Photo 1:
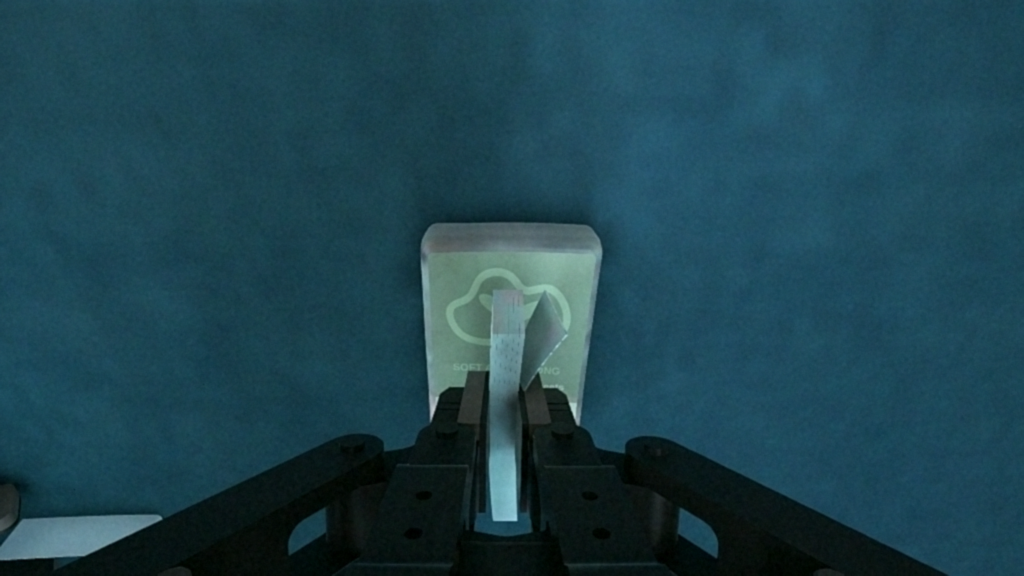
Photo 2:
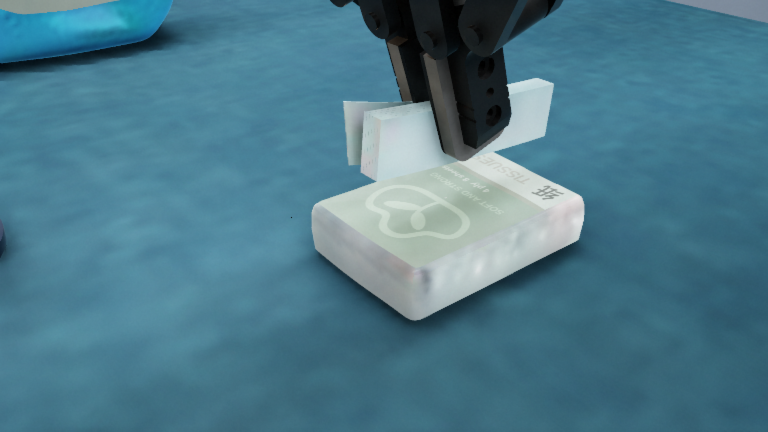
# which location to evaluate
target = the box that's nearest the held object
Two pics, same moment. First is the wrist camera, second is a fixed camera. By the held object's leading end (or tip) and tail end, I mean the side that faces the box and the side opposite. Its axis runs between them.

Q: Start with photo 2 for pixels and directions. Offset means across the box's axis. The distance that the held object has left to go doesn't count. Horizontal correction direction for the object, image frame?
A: left
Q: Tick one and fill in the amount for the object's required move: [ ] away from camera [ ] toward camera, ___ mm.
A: Toward camera, 1.8 mm
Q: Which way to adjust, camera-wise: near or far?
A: Near.
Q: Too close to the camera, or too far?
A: Too far.
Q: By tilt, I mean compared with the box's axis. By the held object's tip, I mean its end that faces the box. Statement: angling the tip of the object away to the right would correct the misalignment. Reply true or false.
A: true
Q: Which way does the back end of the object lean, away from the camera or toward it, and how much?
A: Away from the camera, 4 degrees.
